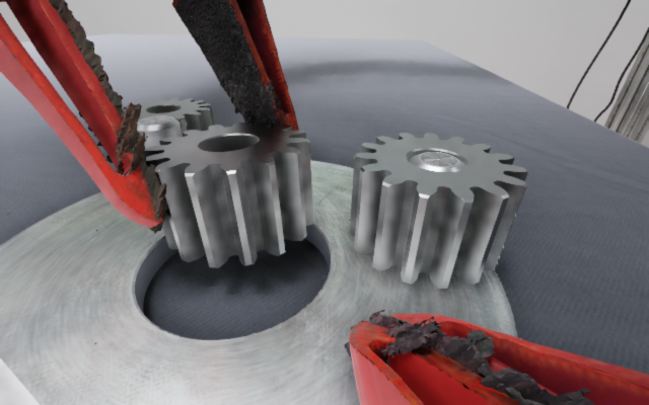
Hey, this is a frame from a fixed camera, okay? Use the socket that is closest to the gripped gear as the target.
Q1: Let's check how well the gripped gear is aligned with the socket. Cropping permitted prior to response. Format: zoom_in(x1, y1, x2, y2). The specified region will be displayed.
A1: zoom_in(80, 15, 470, 405)
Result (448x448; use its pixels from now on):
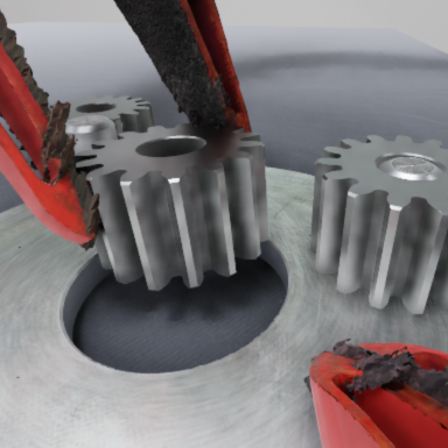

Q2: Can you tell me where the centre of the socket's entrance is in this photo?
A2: (182, 277)

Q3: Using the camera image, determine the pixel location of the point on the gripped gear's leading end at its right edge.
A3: (266, 224)

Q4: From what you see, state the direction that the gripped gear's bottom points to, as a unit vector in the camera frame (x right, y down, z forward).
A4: [0.04, 0.88, 0.48]

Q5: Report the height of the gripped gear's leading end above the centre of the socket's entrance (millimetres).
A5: 2.8 mm

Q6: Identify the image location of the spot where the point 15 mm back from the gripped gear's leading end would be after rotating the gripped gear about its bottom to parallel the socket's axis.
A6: (181, 187)

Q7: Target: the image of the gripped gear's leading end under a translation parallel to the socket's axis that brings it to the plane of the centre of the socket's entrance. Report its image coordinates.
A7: (189, 247)

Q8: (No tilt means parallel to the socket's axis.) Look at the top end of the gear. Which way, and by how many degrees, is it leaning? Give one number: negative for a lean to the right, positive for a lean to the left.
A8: +2°

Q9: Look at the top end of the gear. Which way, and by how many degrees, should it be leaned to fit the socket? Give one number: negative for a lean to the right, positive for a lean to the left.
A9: -2°

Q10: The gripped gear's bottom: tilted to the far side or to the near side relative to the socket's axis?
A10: Near side

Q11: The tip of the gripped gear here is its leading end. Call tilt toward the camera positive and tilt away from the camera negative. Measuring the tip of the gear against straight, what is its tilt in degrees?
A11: +3°

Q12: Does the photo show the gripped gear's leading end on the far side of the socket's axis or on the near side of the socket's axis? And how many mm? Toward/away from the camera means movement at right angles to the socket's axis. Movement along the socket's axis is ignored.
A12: Far side, 11.7 mm

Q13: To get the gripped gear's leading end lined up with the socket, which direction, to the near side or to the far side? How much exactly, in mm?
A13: Near side, 11.7 mm

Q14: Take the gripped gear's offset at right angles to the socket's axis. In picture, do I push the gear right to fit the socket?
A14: No
